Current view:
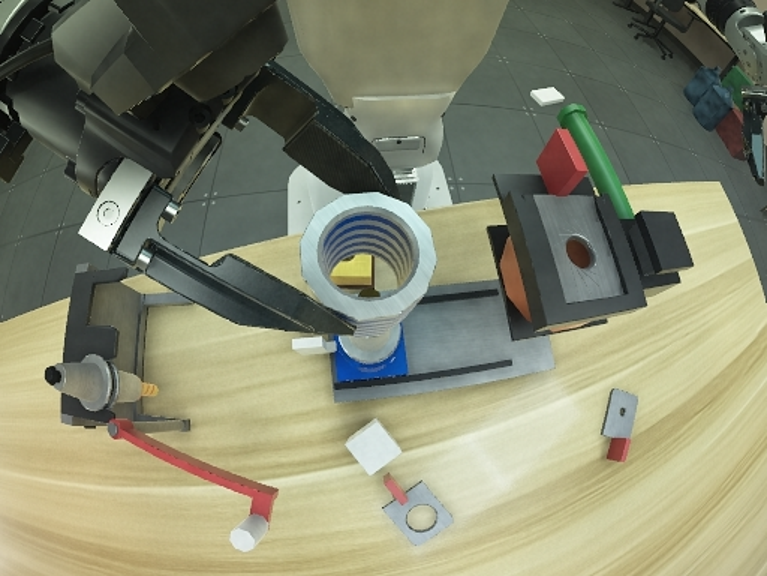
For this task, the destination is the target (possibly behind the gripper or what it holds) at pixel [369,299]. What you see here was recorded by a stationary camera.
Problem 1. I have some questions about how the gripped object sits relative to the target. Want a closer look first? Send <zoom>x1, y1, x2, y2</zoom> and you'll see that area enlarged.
<zoom>270, 190, 450, 370</zoom>
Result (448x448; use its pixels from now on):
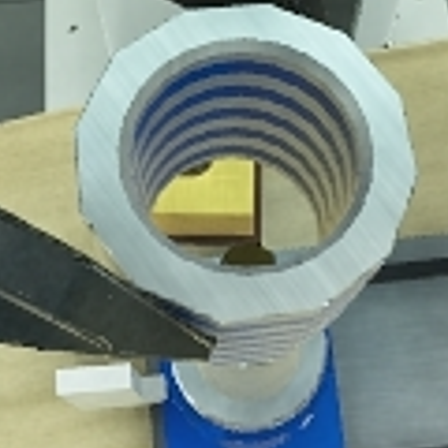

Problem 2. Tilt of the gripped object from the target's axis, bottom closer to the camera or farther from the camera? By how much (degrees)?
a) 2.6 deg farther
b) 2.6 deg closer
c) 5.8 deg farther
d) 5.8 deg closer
a

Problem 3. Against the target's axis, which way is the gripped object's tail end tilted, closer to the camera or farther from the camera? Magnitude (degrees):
closer, 2.6 deg
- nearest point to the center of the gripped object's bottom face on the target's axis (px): [247, 261]
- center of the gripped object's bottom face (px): [232, 241]
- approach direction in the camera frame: [-0.04, 0.32, 0.95]
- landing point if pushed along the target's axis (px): [232, 252]

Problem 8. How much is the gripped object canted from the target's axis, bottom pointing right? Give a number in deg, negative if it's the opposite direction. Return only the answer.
-3.7

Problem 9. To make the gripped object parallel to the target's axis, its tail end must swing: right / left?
left
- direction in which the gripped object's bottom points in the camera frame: [-0.10, 0.28, 0.95]

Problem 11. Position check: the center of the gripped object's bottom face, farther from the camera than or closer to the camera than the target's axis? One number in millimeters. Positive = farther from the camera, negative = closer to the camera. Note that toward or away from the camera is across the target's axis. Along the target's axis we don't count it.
4
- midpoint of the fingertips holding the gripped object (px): [269, 199]
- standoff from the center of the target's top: 6 mm
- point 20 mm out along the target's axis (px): [247, 237]
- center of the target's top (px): [247, 271]
